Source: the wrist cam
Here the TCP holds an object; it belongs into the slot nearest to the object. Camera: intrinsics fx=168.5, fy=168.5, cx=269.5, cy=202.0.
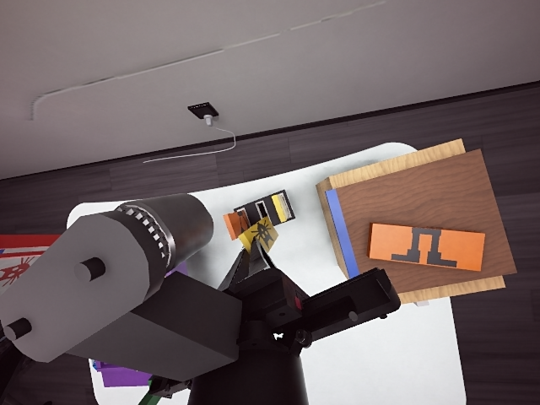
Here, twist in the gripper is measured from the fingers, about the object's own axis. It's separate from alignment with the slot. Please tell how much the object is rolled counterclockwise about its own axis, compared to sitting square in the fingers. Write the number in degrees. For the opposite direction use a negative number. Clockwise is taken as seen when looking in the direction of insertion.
0

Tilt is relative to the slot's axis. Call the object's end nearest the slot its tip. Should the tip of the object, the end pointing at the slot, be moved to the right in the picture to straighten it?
No
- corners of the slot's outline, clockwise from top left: (256, 204), (262, 201), (270, 223), (264, 225)
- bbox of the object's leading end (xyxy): [263, 215, 279, 237]
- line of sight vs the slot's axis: 12°
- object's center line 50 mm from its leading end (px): (261, 236)
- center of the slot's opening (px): (263, 213)
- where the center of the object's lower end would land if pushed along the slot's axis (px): (272, 224)
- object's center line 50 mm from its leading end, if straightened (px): (265, 233)

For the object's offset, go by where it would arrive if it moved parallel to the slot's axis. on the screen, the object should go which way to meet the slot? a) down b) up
b

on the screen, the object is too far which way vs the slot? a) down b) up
a
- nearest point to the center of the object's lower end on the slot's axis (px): (260, 215)

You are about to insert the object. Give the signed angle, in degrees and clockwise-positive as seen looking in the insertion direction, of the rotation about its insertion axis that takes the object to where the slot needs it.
+11°

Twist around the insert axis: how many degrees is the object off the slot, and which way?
11°, counterclockwise

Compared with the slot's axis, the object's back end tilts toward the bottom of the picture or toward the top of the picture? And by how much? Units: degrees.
down, 4°
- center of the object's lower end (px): (271, 226)
